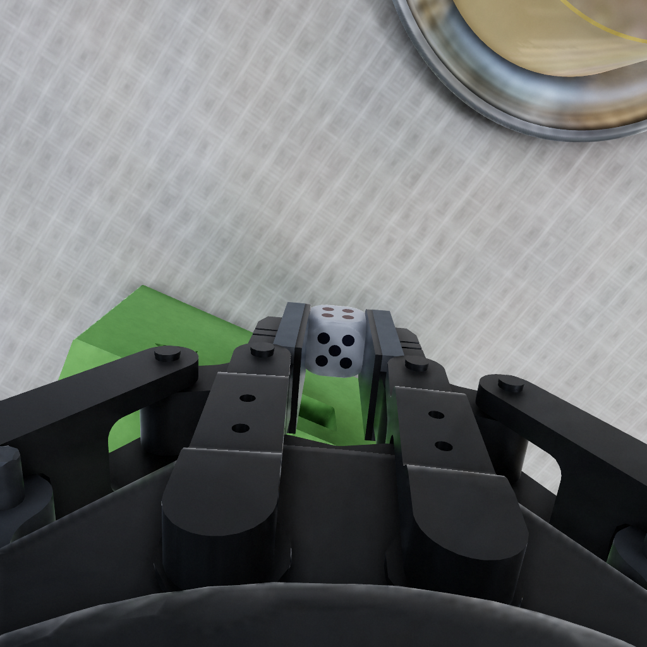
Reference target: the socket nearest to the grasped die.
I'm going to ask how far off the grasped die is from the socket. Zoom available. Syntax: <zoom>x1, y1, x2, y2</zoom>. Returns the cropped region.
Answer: <zoom>240, 230, 440, 430</zoom>
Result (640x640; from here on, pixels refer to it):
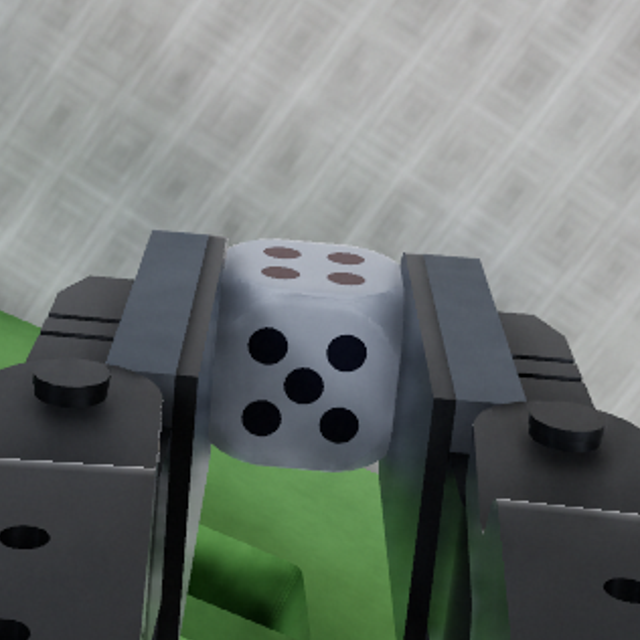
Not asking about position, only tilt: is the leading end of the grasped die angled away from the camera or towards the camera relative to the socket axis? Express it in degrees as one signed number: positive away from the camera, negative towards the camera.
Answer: +7
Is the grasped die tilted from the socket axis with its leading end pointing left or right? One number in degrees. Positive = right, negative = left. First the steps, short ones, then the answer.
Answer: Leading end at x=296, y=436
10 mm back along its center line: x=306, y=335
If it were straight, that would be at x=345, y=343
The difference has a component of 37.7 px left
At about 11.13 px/mm, that's 37.7 / 11.13 = 3.4 mm
Its back end leans asin(3.4 / 10) = 20° that way, so its leading end points right
=> +20
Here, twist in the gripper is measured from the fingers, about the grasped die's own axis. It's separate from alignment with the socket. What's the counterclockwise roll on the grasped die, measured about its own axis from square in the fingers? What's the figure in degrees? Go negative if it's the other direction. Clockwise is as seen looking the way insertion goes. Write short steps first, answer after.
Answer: Across its leading end, its midline runs from x=206, y=428 to x=387, y=445
Square in the fingers, that would run from x=206, y=428 to x=387, y=444
So it's rolled about 0°
=> 0
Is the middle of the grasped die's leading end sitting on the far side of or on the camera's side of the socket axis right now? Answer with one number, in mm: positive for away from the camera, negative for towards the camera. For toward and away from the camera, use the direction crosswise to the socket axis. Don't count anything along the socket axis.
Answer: -3.7
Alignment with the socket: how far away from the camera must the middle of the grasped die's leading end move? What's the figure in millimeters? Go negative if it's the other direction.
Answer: +3.7
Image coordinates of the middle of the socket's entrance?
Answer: x=226, y=571
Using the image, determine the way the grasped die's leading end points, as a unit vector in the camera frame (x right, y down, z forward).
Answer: [-0.08, 0.94, 0.33]
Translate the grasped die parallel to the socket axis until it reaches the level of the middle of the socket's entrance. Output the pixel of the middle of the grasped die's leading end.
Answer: x=219, y=585
